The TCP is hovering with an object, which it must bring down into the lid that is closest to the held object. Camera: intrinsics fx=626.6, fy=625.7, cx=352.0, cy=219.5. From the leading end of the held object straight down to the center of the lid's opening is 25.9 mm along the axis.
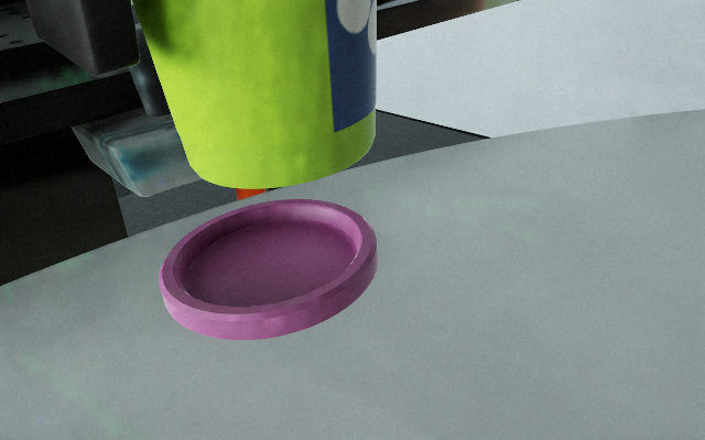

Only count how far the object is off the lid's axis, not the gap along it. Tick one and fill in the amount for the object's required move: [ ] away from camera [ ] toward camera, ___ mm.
Away from camera, 8.2 mm
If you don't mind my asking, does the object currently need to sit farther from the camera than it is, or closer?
farther
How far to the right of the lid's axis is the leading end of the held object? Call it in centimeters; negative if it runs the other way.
0.65
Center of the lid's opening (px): (268, 248)
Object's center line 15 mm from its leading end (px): (273, 73)
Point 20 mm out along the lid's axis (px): (254, 166)
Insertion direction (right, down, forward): [0.09, 0.88, 0.47]
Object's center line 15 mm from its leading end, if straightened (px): (272, 73)
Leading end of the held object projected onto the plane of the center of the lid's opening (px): (301, 261)
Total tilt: 0°
